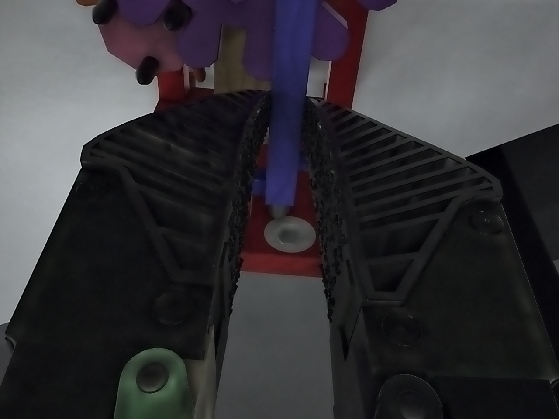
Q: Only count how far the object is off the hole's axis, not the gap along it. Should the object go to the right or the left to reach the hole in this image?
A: The right

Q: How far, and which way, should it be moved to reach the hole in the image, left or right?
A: 4.0 mm right

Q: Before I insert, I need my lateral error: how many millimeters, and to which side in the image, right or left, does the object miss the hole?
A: 4.0 mm, left

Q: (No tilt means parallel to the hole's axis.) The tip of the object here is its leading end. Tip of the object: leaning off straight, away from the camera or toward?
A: Away

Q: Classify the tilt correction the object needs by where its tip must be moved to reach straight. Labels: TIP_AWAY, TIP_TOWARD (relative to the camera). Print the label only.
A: TIP_TOWARD

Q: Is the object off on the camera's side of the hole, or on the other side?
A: the other side

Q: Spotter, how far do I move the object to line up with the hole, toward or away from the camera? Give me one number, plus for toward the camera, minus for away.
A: +4.3 mm

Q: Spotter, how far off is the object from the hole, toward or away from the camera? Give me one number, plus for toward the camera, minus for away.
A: -4.3 mm
